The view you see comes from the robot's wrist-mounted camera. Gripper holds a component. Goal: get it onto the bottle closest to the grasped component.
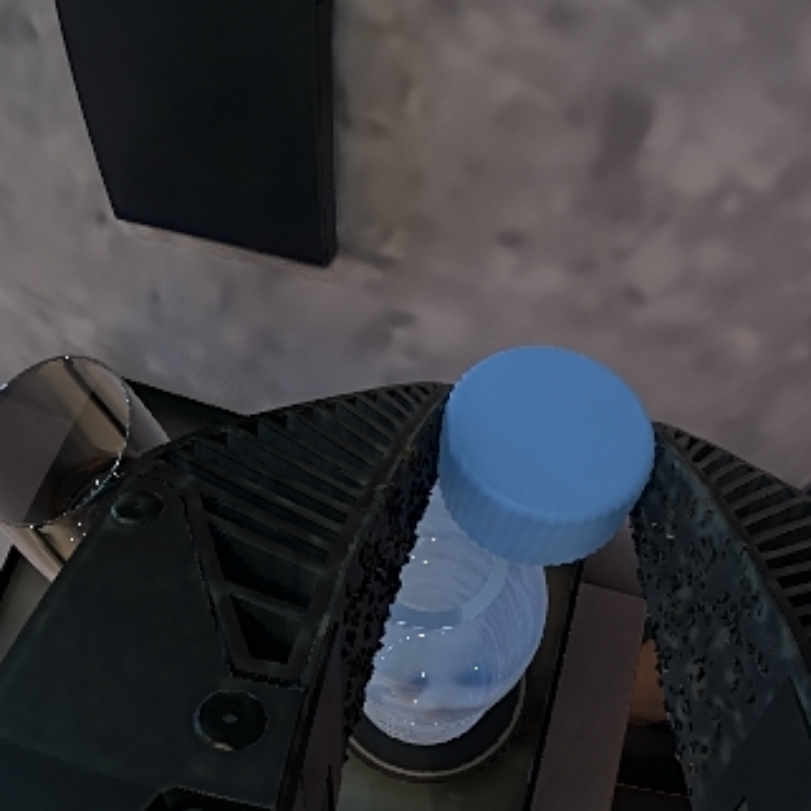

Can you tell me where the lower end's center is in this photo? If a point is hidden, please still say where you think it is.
(535, 476)

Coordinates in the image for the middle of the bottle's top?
(433, 534)

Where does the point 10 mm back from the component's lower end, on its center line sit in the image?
(548, 439)

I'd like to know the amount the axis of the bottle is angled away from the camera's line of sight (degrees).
22

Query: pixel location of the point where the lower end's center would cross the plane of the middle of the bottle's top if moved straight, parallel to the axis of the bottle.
(509, 545)

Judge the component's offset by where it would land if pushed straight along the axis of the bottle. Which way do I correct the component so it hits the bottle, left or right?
left

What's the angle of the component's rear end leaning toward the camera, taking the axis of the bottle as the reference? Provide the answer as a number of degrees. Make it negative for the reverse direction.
-5

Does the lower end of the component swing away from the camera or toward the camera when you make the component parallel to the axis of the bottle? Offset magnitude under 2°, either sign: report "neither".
away
